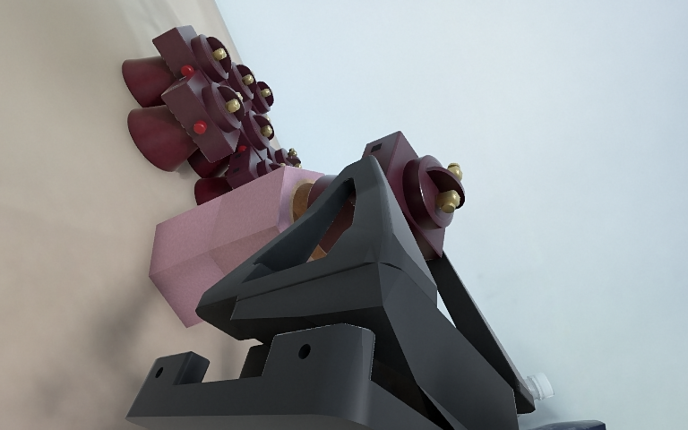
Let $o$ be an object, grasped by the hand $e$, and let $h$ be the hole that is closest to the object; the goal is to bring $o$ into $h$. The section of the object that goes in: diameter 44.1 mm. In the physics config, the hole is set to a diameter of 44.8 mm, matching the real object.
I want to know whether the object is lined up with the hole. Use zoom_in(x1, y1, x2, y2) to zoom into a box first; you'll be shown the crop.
zoom_in(200, 50, 500, 350)
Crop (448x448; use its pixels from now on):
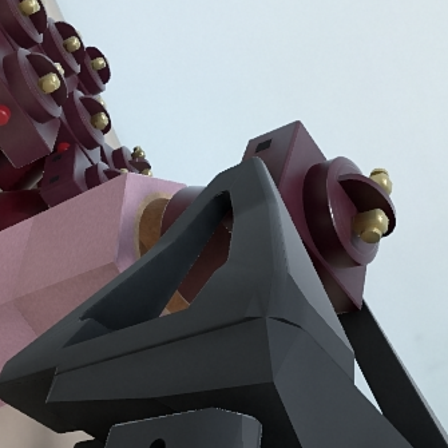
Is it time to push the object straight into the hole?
No. Swing the object's tail end 3° toward the top of the picture and 11° further from the camera, pivoting on its leading end. Then push it straight in.
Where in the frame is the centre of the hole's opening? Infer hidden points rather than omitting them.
(180, 259)
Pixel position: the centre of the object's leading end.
(206, 249)
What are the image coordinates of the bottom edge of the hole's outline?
(202, 320)
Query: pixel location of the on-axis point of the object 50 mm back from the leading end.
(341, 213)
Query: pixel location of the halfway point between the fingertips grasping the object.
(286, 225)
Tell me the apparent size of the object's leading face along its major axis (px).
131 px
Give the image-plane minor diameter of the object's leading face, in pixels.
84 px
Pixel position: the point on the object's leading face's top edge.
(187, 186)
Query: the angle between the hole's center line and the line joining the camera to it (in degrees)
58°
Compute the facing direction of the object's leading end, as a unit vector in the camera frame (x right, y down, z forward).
[-0.76, 0.20, 0.62]
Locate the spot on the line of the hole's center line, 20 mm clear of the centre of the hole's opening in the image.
(229, 242)
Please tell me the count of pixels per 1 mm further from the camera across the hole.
1.5
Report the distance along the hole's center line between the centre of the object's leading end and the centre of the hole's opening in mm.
11 mm
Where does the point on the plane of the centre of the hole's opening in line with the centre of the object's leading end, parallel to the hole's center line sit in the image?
(180, 258)
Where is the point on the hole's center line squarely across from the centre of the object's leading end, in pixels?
(207, 250)
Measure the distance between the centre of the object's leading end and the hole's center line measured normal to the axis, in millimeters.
0 mm
